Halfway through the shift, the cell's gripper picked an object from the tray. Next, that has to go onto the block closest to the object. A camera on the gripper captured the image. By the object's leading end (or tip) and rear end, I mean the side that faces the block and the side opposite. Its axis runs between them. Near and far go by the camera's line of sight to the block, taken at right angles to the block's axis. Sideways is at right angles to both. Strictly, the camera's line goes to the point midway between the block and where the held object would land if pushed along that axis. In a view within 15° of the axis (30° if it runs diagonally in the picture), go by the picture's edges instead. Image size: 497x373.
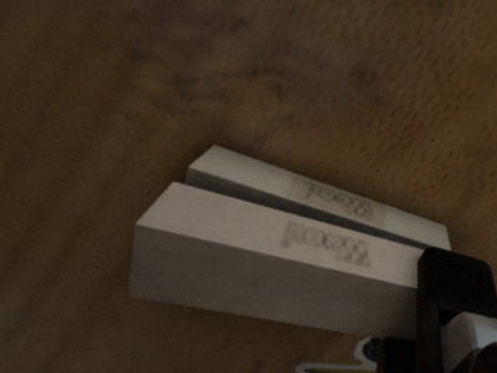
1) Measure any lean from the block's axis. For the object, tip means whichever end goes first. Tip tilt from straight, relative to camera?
8° toward the camera.

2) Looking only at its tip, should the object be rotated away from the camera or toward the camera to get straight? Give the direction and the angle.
Away from the camera, 8°
